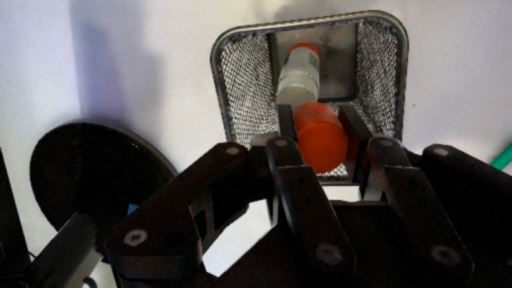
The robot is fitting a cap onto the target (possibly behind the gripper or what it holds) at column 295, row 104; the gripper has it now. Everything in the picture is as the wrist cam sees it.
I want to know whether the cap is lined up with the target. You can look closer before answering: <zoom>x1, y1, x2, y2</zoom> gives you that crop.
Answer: <zoom>230, 40, 360, 170</zoom>
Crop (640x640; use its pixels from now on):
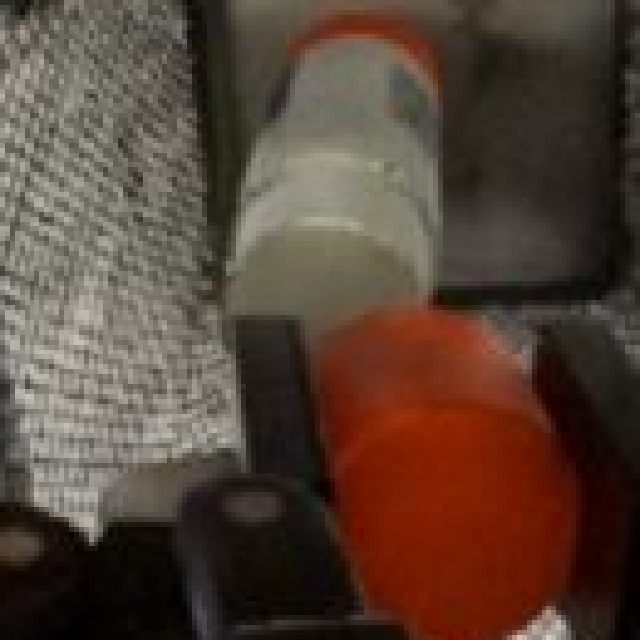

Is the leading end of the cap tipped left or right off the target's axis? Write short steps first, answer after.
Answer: Leading end at (402, 427)
20 mm back along its center line: (432, 514)
If it were straight, that would be at (398, 520)
The difference has a component of 33.1 px right
At about 10.67 px/mm, that's 33.1 / 10.67 = 3.1 mm
Its back end leans asin(3.1 / 20) = 9° that way, so its leading end points left
So: Left

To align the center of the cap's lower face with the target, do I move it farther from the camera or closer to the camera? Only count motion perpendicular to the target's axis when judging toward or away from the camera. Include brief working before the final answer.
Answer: Leading end at (402, 427), target at (321, 317)
Gap along the axis ≈ 18.6 mm
Pushed straight on, it lands at (405, 356)
Its miss has a component of 32.1 px farther from the camera
Scale that way ≈ 8.03 px/mm
Offset = 32.1 / 8.03 = 4.0 mm
So: Closer
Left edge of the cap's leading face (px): (273, 424)
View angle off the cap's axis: 26°
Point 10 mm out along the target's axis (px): (316, 352)
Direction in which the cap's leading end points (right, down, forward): [0.01, -0.46, 0.89]
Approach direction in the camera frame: [0.16, -0.49, 0.86]
